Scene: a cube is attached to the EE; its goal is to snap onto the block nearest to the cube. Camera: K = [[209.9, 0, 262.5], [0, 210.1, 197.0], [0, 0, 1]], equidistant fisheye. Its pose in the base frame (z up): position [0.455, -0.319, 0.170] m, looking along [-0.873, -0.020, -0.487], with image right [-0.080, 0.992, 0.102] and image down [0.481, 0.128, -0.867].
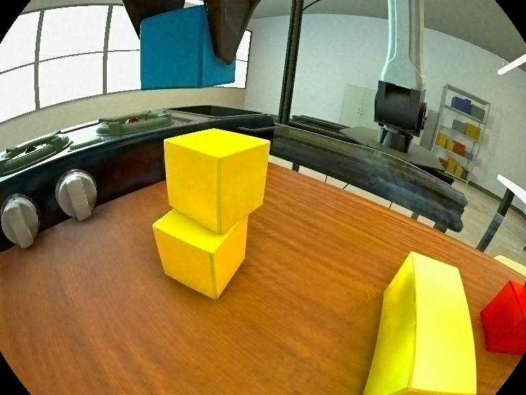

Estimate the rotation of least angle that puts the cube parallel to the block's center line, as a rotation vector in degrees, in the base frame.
[-1, -6, 0]
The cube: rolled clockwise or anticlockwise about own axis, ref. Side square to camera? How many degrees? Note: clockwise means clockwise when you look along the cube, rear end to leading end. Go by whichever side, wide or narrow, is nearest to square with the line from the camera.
Clockwise, 35°
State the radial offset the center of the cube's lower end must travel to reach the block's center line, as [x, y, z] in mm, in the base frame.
[9.3, 15.8, 0.0]
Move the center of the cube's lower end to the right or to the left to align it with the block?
Right
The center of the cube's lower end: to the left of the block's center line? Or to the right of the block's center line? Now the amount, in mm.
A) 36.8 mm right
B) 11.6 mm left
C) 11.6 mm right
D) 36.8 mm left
B
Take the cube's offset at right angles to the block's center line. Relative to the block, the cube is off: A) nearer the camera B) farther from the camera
B
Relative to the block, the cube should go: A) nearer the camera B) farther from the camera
A
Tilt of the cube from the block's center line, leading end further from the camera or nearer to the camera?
Further
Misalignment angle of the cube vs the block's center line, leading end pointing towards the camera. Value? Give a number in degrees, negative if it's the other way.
-5
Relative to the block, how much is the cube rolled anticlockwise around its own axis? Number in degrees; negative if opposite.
15
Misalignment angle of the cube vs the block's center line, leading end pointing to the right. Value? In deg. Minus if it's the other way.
3
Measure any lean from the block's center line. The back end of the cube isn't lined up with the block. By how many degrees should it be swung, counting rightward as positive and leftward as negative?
+3°
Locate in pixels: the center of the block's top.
(216, 138)
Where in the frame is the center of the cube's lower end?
(189, 85)
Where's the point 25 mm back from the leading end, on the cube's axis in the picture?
(190, 26)
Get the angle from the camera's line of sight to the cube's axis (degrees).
85°
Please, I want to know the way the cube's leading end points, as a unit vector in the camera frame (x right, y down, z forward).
[-0.08, 0.82, 0.57]
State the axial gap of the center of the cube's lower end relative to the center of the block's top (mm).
20.0 mm
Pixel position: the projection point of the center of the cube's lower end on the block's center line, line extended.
(219, 84)
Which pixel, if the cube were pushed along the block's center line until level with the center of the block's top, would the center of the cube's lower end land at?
(188, 131)
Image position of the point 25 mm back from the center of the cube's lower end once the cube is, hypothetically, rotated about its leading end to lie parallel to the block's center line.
(193, 27)
